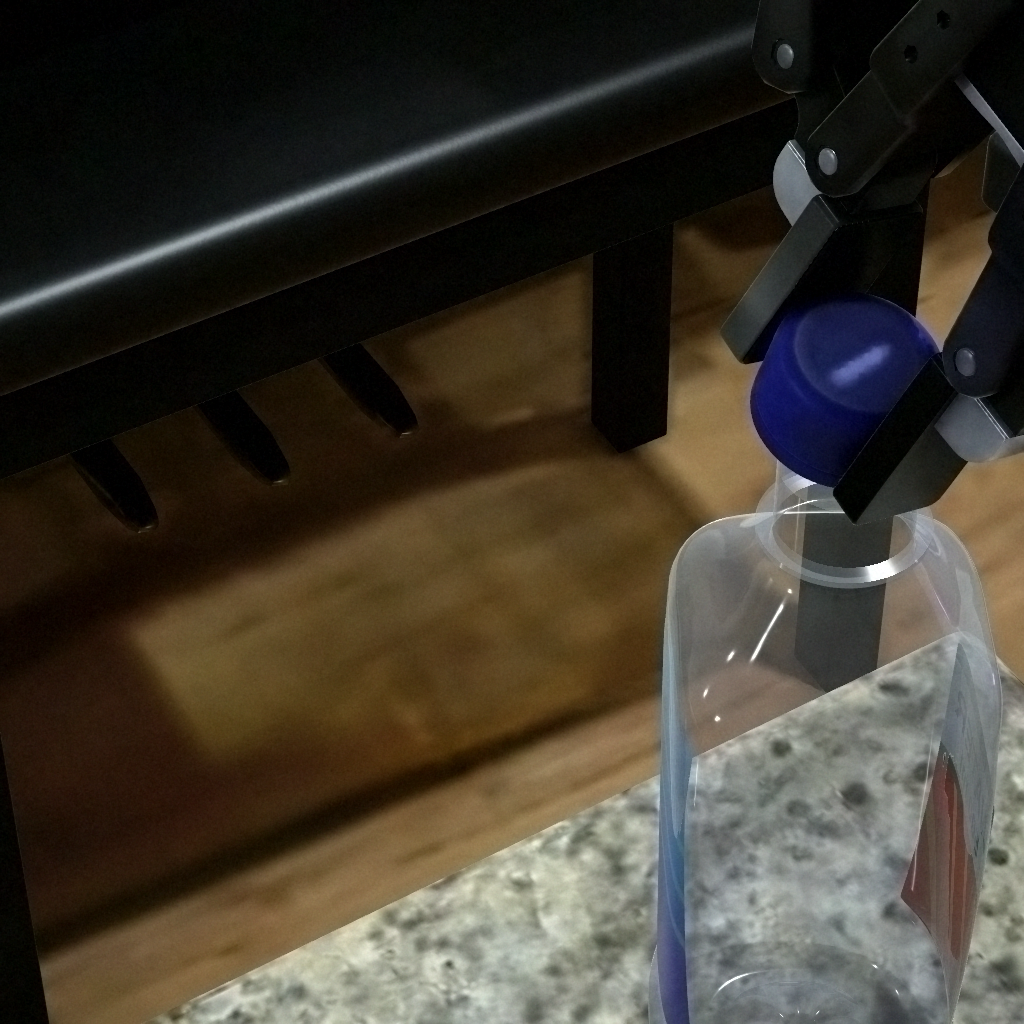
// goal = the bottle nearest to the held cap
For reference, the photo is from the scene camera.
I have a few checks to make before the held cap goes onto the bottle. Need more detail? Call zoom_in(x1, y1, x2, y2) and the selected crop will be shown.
zoom_in(670, 220, 990, 540)
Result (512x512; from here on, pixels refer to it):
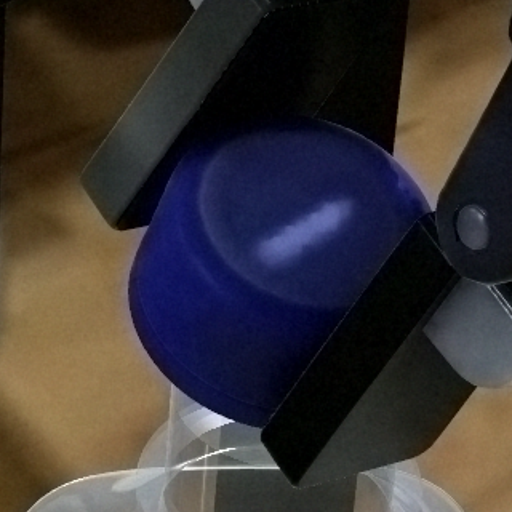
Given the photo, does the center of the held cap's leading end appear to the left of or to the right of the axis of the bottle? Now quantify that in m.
0.0030 m left
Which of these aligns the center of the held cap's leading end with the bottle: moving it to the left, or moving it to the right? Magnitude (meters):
0.0030 m right
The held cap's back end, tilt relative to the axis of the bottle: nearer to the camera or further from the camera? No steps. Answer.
nearer
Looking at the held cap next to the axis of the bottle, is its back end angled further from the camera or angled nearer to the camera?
nearer
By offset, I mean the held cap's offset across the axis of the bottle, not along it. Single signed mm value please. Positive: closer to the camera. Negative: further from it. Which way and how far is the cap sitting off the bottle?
1.6
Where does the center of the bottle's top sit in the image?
[287, 387]
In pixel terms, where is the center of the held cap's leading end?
[266, 314]
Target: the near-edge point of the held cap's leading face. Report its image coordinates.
[250, 429]
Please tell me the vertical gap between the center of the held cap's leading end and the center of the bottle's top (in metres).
0.0122
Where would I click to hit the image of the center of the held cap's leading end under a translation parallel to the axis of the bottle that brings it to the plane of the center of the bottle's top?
[259, 395]
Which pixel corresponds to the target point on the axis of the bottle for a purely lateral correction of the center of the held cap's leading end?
[294, 307]
